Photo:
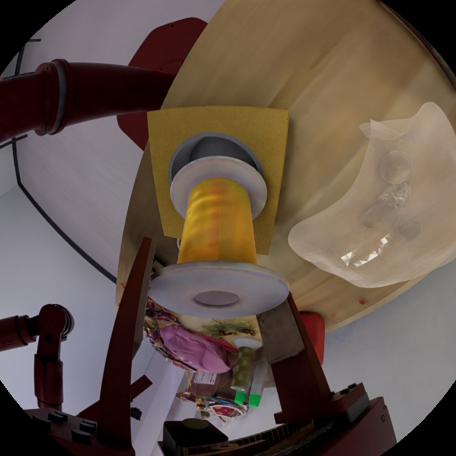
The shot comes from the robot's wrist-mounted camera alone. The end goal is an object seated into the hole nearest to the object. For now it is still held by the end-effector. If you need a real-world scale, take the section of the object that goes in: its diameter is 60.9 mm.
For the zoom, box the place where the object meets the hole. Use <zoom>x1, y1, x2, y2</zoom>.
<zoom>100, 130, 370, 400</zoom>
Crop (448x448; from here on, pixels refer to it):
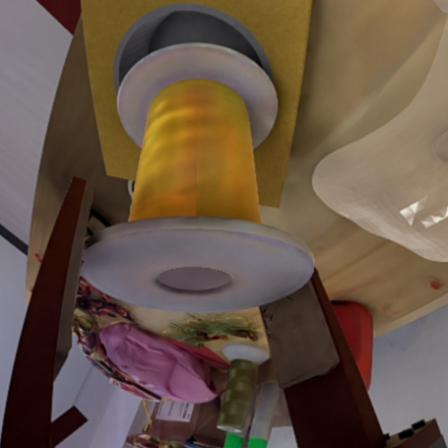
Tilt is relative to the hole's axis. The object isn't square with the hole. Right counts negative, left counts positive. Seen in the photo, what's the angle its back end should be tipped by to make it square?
15°
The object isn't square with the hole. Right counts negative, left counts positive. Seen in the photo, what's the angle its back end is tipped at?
-15°
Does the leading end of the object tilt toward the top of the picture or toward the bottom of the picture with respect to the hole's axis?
up
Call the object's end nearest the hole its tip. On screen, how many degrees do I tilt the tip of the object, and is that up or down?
15°, down
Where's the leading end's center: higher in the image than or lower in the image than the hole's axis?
lower
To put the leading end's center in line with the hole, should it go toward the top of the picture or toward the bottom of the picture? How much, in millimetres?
up, 3 mm
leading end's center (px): (196, 111)
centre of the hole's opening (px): (187, 87)
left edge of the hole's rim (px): (119, 83)
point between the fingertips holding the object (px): (189, 248)
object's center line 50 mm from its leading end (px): (192, 230)
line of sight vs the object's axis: 41°
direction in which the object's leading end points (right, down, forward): [-0.01, -0.76, 0.65]
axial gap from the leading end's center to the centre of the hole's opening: 15 mm
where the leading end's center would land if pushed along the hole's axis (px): (207, 96)
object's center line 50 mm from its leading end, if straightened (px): (139, 194)
